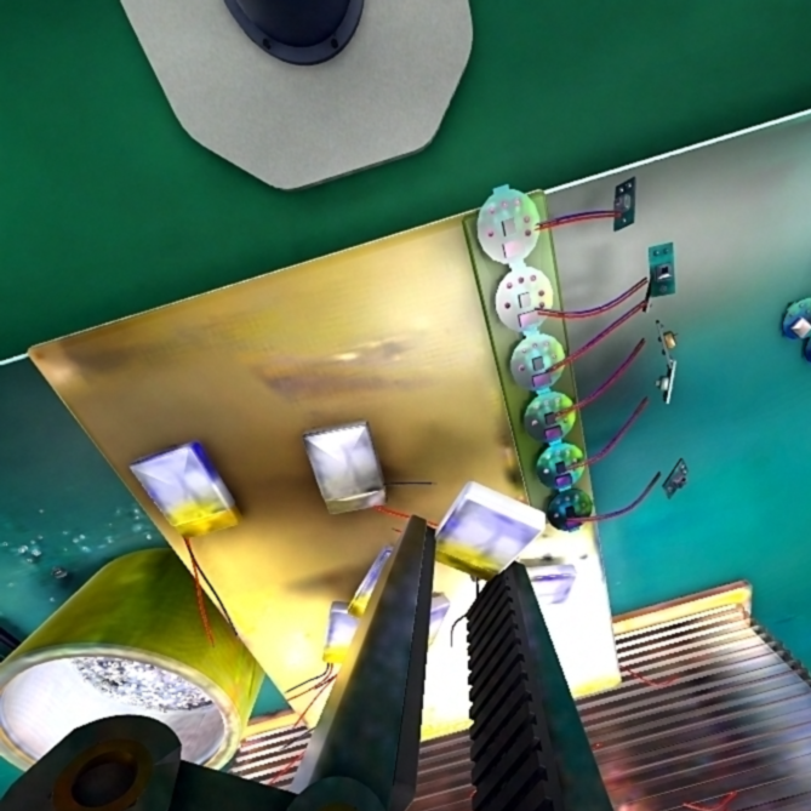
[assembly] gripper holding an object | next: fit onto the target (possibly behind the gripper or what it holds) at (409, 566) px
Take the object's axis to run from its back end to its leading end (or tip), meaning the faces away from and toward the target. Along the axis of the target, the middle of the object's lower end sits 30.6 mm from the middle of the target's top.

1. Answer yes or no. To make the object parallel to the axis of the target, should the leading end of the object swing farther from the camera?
yes

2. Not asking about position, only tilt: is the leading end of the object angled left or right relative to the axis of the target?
right

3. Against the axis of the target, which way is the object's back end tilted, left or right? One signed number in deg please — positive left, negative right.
16.7

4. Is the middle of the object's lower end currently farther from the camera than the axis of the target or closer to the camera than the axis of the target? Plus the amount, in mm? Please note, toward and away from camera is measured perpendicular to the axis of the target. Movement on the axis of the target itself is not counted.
closer, 15.1 mm
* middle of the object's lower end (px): (479, 584)
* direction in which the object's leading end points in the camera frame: [0.17, -0.67, 0.72]
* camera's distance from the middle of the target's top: 16.0 cm
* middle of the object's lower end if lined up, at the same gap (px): (407, 630)
